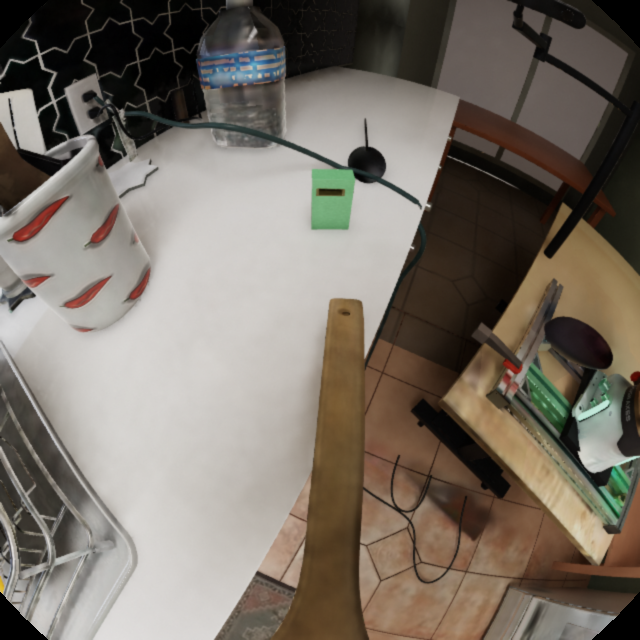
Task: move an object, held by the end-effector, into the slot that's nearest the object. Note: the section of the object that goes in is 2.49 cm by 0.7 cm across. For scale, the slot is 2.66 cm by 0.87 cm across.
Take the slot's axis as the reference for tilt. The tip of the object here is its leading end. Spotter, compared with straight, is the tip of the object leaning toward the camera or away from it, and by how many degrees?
Away from the camera, 26.6°
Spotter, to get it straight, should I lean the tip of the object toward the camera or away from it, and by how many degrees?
Toward the camera, 26.6°
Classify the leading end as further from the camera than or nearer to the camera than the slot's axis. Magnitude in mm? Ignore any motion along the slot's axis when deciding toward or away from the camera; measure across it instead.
4 mm nearer
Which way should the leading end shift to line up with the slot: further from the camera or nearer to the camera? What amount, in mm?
4 mm further
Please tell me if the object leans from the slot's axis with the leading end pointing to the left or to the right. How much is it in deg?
4.1 degrees right
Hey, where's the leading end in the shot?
x=345, y=301
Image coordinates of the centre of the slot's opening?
x=330, y=192
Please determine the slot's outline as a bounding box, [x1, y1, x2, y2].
[318, 189, 342, 195]
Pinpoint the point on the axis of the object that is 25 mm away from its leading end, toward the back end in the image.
x=345, y=319
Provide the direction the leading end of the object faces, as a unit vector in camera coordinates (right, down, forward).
[0.09, -0.55, 0.83]
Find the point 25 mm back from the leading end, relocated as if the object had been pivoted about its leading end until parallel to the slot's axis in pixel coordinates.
x=349, y=330
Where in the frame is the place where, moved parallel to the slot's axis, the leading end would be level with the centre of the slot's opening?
x=330, y=189
